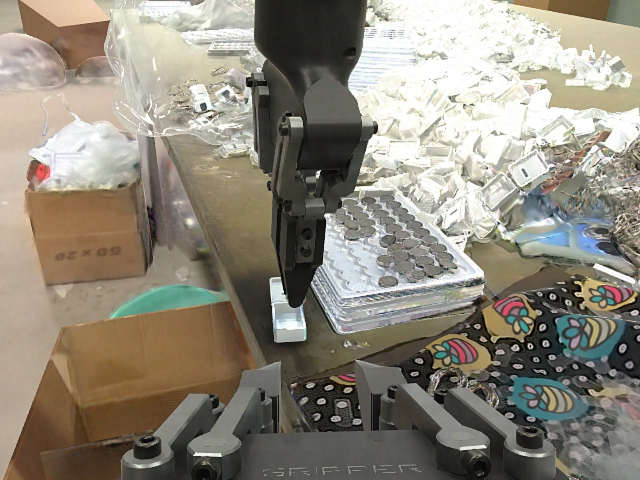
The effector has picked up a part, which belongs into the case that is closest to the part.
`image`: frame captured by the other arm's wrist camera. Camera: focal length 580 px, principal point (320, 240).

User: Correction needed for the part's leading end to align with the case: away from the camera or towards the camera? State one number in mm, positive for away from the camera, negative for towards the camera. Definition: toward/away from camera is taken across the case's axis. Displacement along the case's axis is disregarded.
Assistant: -0.4
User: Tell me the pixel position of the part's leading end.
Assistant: (295, 300)
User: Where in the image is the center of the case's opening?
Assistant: (288, 315)
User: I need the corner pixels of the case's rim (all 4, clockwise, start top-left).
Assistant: (273, 303), (299, 302), (304, 327), (276, 328)
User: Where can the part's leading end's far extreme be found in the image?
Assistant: (295, 295)
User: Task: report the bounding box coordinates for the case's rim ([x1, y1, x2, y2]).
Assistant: [273, 302, 304, 328]
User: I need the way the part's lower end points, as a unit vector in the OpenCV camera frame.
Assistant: [-0.08, 0.88, 0.47]
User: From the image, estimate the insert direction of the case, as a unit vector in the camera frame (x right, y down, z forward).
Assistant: [-0.02, 0.88, 0.47]
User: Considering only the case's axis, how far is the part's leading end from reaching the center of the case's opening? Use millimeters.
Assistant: 9.6 mm
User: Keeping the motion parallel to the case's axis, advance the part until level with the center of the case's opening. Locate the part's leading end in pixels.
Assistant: (295, 314)
